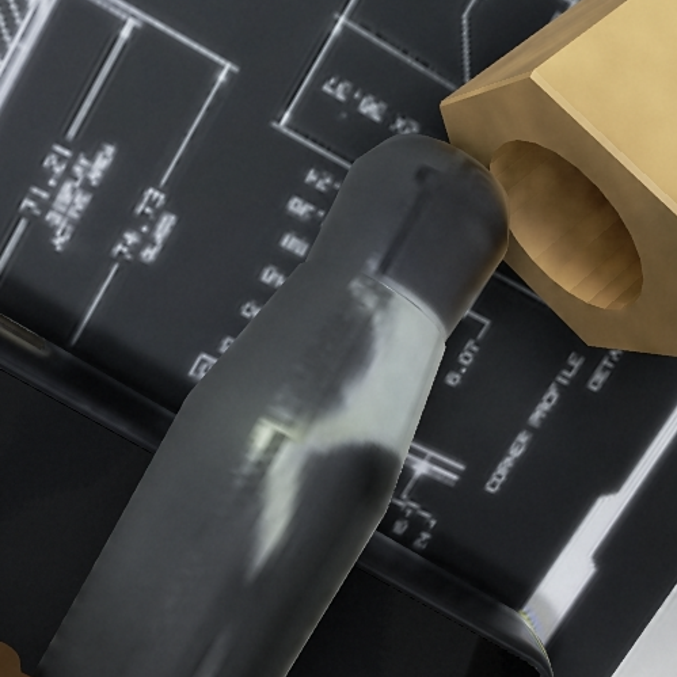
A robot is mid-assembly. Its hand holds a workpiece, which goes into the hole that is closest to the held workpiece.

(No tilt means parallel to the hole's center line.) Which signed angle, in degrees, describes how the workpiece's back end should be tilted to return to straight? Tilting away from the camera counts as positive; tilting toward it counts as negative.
+4°
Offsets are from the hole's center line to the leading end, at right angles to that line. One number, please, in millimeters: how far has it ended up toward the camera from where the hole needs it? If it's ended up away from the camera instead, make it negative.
-9 mm
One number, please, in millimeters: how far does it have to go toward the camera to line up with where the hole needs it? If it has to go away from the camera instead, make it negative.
+9 mm
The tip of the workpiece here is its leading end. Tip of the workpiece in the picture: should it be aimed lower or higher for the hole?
lower
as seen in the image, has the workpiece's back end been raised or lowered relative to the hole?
it's been lowered.
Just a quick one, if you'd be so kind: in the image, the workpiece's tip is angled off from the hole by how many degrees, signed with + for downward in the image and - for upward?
-20°
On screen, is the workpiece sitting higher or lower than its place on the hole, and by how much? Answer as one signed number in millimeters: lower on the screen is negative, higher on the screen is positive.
+11 mm
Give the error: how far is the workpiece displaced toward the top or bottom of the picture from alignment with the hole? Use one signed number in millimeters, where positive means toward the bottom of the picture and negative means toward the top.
-11 mm
